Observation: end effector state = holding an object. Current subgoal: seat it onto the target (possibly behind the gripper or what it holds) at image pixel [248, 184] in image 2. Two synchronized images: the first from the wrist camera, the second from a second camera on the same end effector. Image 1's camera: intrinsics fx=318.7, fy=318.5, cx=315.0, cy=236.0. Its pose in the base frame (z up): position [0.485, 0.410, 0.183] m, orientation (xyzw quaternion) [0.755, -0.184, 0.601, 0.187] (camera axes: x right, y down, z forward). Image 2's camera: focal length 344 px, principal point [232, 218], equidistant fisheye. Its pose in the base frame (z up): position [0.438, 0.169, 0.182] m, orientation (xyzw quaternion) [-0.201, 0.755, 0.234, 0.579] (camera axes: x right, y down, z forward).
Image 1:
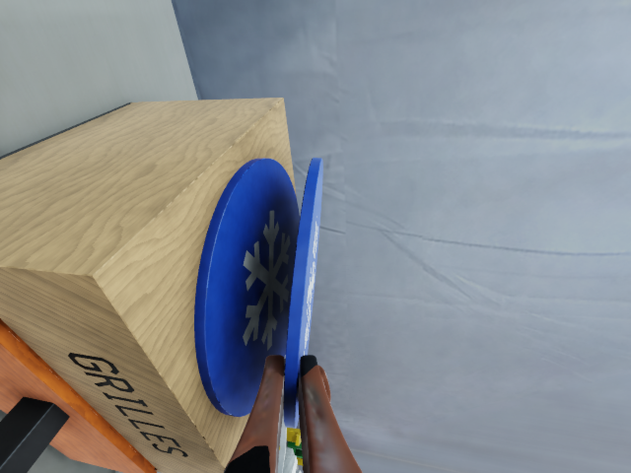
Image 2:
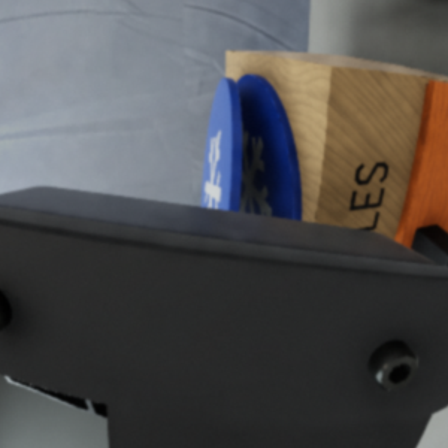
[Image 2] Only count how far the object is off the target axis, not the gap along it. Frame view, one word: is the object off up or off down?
down

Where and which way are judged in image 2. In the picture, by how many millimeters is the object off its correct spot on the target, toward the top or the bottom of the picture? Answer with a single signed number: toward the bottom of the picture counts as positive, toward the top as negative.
+1.8 mm

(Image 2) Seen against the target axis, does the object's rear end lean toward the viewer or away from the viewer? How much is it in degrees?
3 degrees away
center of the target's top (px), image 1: [270, 281]
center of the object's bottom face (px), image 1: [303, 284]
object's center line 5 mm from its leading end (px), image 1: [311, 284]
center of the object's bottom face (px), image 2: [218, 190]
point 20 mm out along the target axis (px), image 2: [220, 187]
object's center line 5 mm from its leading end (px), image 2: [211, 190]
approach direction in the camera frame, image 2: [0.97, -0.12, 0.22]
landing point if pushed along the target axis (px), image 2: [249, 187]
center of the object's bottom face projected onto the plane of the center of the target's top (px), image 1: [269, 280]
